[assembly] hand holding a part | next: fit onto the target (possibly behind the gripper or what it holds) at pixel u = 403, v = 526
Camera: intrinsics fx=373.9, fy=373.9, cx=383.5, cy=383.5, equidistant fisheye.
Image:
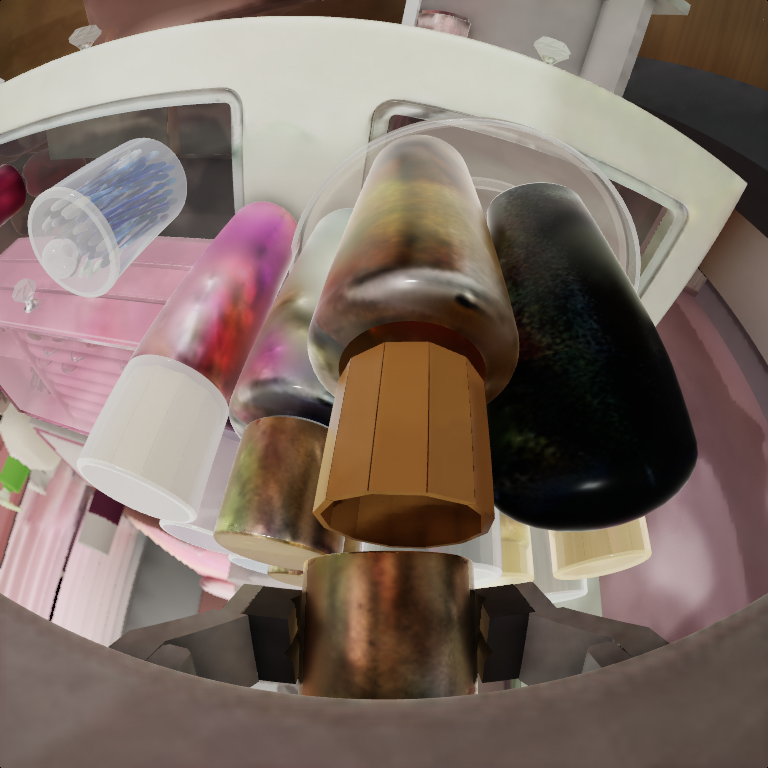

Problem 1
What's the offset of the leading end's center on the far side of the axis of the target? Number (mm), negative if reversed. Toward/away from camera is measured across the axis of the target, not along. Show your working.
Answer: Leading end at (388, 568), target at (403, 526)
Gap along the axis ≈ 4.0 mm
Pushed straight on, it lands at (389, 552)
Its miss has a component of 26.7 px away from the camera
Scale that way ≈ 1.22 px/mm
Offset = 26.7 / 1.22 = 21.9 mm
Final answer: 21.9
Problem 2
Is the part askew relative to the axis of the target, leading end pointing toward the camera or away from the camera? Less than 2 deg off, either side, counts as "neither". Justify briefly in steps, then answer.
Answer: If it were straight, the part would be seen about 79° from end-on
It's seen about 80° from end-on
Its rear end leans 80 - 79 = 1° away from the camera, so its leading end points toward the camera
Final answer: neither
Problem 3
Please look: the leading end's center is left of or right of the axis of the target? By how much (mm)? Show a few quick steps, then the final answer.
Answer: Leading end at (388, 568), target at (403, 526)
Gap along the axis ≈ 4.0 mm
Pushed straight on, it lands at (389, 552)
Its miss has a component of 11.9 px left
Scale that way ≈ 4.65 px/mm
Offset = 11.9 / 4.65 = 2.6 mm
Final answer: left, 2.6 mm
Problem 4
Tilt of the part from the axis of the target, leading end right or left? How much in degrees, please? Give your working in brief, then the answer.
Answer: Leading end at (388, 568)
30 mm back along its center line: (388, 690)
If it were straight, that would be at (378, 690)
The difference has a component of 10.1 px right
At about 4.57 px/mm, that's 10.1 / 4.57 = 2.2 mm
Its rear end leans asin(2.2 / 30) = 4° that way, so its leading end points left
Final answer: left, 4 deg
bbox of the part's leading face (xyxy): [303, 550, 472, 580]
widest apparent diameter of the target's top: 179 px
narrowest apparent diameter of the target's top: 57 px
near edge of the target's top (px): (407, 491)
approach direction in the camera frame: [0.07, -0.77, 0.64]
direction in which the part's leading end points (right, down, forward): [0.00, -0.78, 0.62]
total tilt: 4 deg
